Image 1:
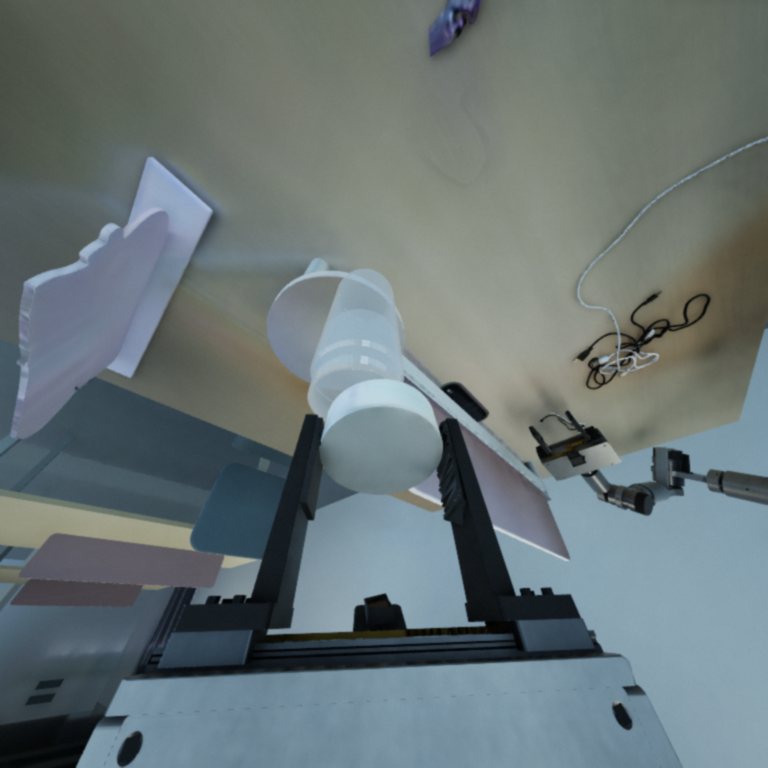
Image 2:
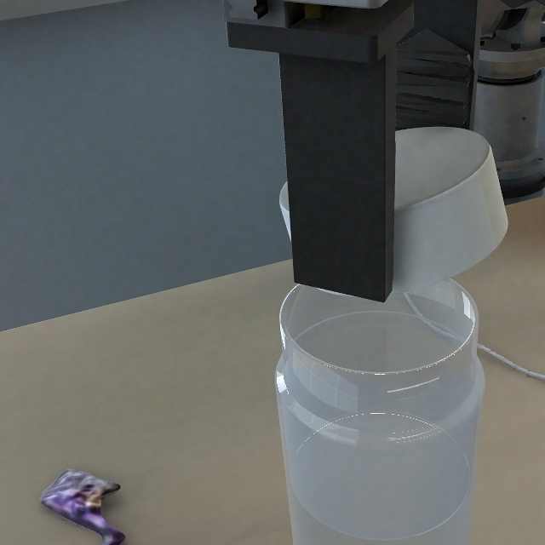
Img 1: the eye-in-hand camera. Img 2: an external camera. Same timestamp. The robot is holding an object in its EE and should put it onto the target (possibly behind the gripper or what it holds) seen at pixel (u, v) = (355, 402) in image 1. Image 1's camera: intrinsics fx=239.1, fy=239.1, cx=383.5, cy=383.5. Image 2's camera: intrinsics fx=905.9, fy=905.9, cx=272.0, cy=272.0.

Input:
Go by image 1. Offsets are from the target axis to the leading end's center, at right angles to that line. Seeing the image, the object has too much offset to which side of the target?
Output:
The right

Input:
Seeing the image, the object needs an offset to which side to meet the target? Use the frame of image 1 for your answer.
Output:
The left

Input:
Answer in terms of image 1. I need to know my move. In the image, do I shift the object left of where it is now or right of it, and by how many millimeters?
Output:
Left of it, 17.3 mm

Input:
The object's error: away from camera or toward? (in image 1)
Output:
Away from the camera.

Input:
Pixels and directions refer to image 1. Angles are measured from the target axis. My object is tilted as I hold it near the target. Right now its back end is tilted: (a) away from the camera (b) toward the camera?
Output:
b

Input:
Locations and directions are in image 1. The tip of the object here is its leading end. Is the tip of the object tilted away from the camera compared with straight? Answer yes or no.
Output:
yes

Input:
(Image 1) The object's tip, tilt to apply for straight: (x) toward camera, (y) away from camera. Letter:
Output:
x
